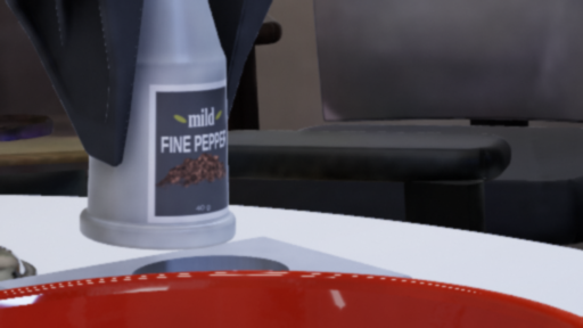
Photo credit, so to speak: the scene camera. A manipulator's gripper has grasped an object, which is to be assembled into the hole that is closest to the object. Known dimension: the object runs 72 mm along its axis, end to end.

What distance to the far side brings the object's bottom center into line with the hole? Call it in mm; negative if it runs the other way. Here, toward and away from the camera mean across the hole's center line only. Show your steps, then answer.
Bottom at (157, 234), hole at (210, 272)
Gap along the axis ≈ 14.7 mm
Pushed straight in, it lands at (159, 283)
Its miss has a component of 8.4 px to the near side
Scale that way ≈ 0.75 px/mm
Offset = 8.4 / 0.75 = 11.2 mm
Answer: 11.2
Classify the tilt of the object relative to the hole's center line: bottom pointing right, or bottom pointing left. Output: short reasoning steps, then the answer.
Bottom at (157, 234)
50 mm back along its center line: (161, 63)
If it were straight, that would be at (149, 63)
The difference has a component of 11.6 px right
At about 3.49 px/mm, that's 11.6 / 3.49 = 3.3 mm
Its back end leans asin(3.3 / 50) = 4° that way, so its bottom points left
Answer: Left
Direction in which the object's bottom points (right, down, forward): [-0.03, 0.99, 0.17]
